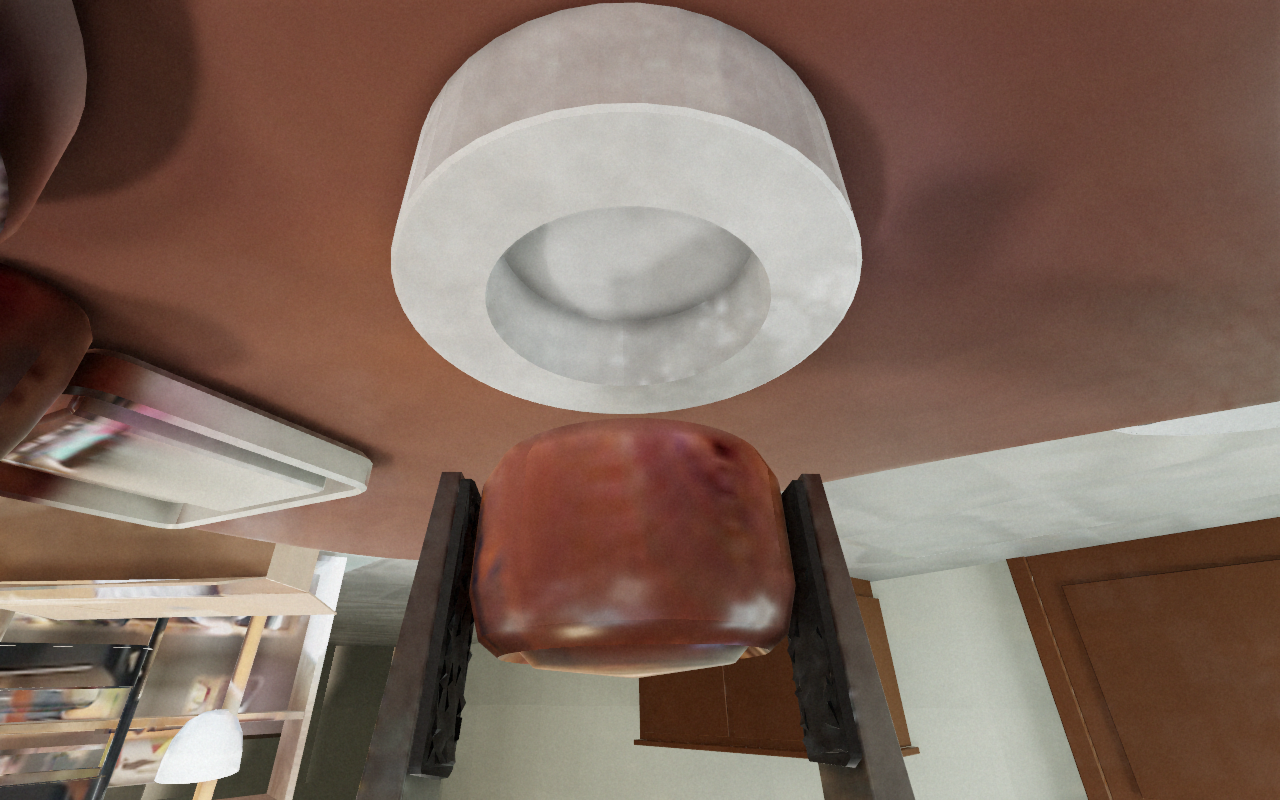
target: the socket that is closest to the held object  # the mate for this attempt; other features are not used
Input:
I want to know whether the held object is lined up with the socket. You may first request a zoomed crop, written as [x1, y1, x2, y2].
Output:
[260, 20, 1040, 800]
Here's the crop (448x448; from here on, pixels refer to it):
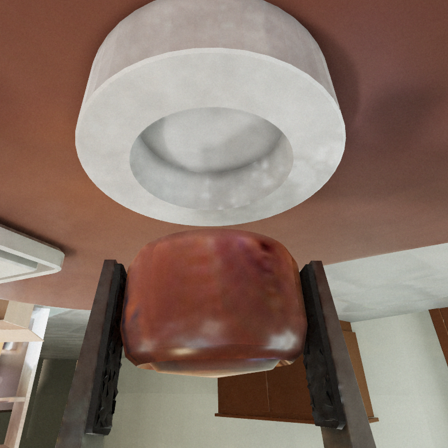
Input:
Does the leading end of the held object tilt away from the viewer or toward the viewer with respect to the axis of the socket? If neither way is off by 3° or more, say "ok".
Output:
ok
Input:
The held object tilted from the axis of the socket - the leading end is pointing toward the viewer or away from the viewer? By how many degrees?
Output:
1° away
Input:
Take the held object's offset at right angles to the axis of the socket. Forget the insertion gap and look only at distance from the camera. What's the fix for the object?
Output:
Move it toward the camera.
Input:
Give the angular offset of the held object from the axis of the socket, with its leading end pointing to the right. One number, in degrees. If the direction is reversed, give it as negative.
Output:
0
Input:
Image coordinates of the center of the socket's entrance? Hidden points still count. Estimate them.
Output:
(212, 170)
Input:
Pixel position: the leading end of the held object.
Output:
(213, 263)
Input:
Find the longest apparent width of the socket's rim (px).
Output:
164
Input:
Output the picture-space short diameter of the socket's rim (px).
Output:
103
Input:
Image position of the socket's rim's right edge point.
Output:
(291, 169)
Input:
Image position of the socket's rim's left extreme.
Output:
(131, 171)
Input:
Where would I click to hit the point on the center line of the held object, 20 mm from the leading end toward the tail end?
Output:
(214, 312)
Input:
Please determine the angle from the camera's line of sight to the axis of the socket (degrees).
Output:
53
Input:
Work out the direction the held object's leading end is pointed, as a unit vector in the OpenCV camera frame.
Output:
[-0.02, -0.87, 0.50]
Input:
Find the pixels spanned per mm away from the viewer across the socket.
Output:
1.3
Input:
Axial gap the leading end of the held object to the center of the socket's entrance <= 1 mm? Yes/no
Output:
No
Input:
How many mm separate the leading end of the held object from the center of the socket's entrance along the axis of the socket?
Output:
40.9 mm
